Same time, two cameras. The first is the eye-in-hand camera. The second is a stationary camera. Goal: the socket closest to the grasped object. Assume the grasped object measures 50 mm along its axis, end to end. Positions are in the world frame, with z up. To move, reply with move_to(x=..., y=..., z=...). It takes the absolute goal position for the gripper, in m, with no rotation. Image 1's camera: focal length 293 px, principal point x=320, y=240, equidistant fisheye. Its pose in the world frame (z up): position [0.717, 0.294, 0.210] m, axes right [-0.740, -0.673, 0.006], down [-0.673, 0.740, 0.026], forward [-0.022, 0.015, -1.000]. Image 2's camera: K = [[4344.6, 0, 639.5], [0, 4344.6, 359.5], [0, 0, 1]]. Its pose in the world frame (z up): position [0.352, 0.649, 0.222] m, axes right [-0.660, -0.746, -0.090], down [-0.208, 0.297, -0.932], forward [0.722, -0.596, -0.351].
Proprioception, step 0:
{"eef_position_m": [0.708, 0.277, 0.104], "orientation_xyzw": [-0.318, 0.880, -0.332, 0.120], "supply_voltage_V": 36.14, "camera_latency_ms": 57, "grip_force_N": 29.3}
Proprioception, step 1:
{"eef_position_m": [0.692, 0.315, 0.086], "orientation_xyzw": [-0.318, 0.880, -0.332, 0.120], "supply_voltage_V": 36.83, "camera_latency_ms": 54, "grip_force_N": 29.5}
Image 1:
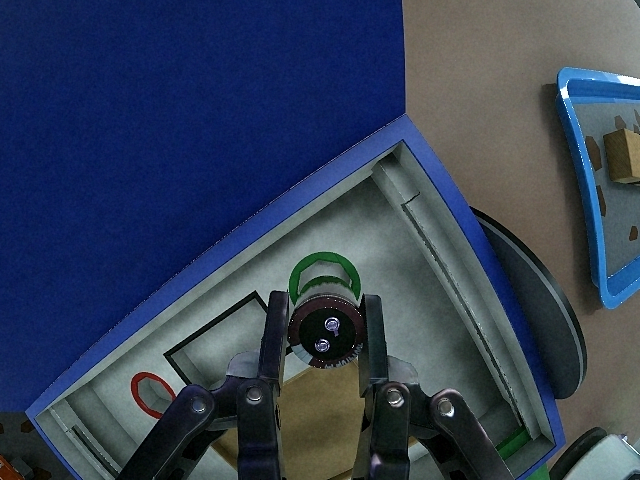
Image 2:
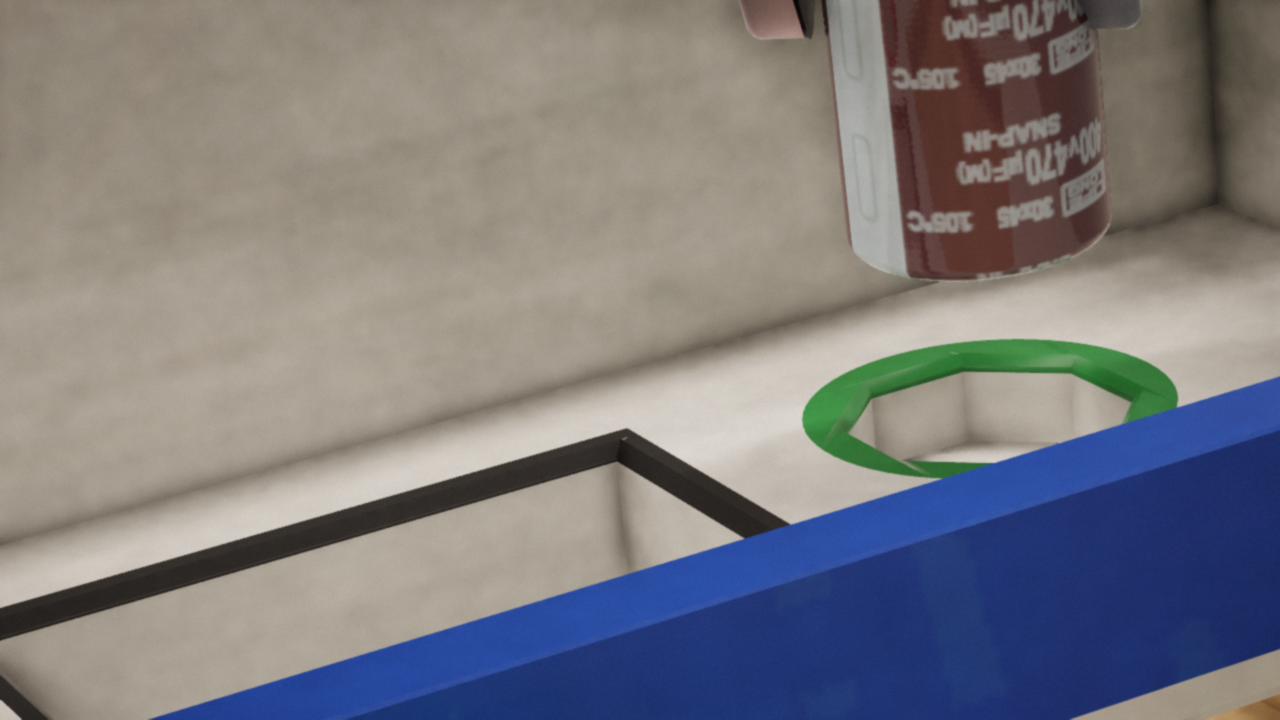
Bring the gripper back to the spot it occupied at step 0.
move_to(x=0.708, y=0.277, z=0.104)

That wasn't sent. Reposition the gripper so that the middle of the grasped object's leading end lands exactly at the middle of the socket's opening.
move_to(x=0.695, y=0.312, z=0.063)
